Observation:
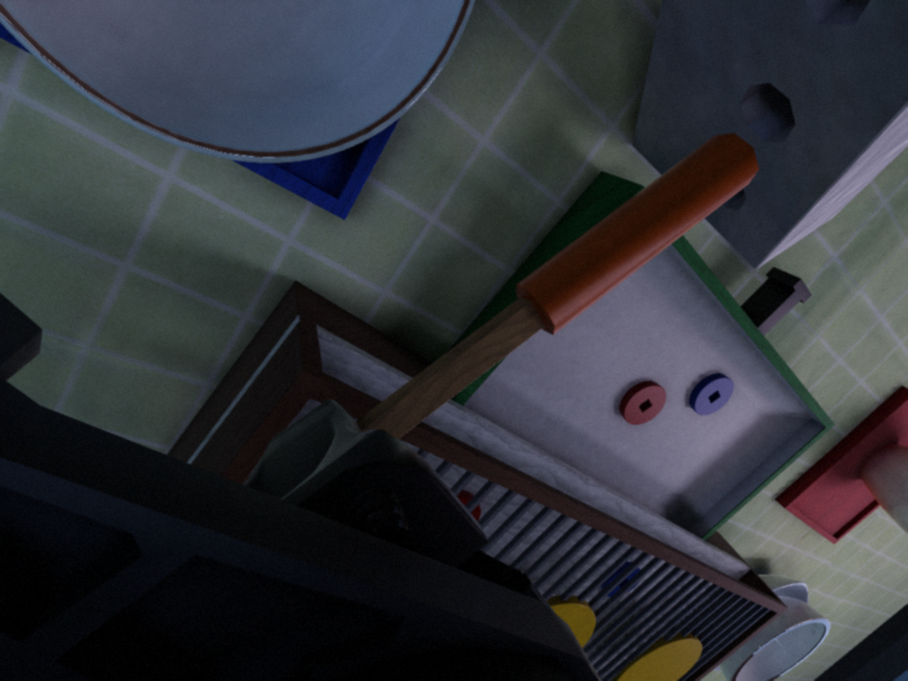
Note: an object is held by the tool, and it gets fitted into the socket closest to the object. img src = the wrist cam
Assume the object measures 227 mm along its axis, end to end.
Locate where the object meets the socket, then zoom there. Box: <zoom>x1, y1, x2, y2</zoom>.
<zoom>510, 40, 880, 410</zoom>
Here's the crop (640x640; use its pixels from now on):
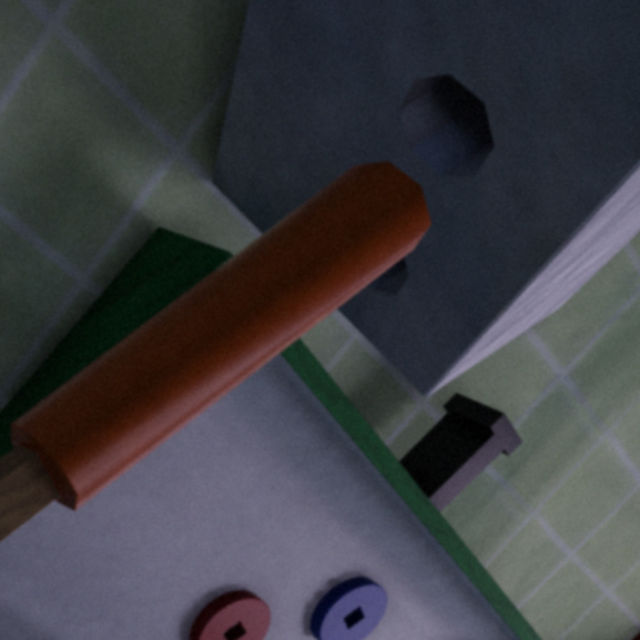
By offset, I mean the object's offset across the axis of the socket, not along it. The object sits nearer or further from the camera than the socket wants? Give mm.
Nearer, 7.1 mm.
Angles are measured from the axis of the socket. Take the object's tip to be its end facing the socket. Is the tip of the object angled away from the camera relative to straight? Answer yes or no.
yes
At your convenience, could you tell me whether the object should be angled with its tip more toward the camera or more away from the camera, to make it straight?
Toward
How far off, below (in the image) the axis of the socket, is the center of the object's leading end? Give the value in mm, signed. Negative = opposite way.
5.4
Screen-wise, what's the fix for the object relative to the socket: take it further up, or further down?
Take it further up on the screen.
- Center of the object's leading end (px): [385, 206]
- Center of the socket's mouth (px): [444, 127]
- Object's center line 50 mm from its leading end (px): [157, 380]
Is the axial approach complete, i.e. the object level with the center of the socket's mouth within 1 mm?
No
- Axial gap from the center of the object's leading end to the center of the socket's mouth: 20.6 mm
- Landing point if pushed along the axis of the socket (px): [489, 135]
